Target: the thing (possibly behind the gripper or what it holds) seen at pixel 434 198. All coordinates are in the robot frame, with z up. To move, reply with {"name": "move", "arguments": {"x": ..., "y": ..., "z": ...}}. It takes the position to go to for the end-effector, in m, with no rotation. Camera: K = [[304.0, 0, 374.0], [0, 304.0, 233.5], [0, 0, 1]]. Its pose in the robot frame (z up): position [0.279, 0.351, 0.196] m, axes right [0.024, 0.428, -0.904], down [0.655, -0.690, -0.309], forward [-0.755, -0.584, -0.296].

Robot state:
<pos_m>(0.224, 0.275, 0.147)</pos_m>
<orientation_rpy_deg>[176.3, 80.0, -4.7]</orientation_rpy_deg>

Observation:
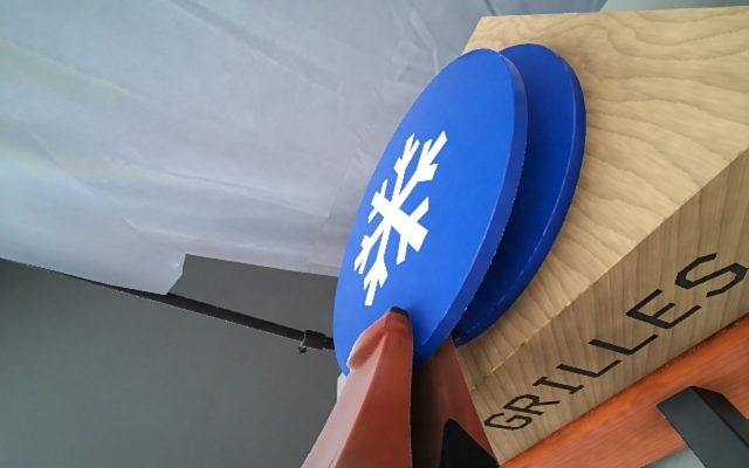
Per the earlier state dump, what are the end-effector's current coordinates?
(0.224, 0.275, 0.147)
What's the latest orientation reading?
[176.3, 80.0, -4.7]
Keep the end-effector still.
{"name": "move", "arguments": {"x": 0.224, "y": 0.275, "z": 0.147}}
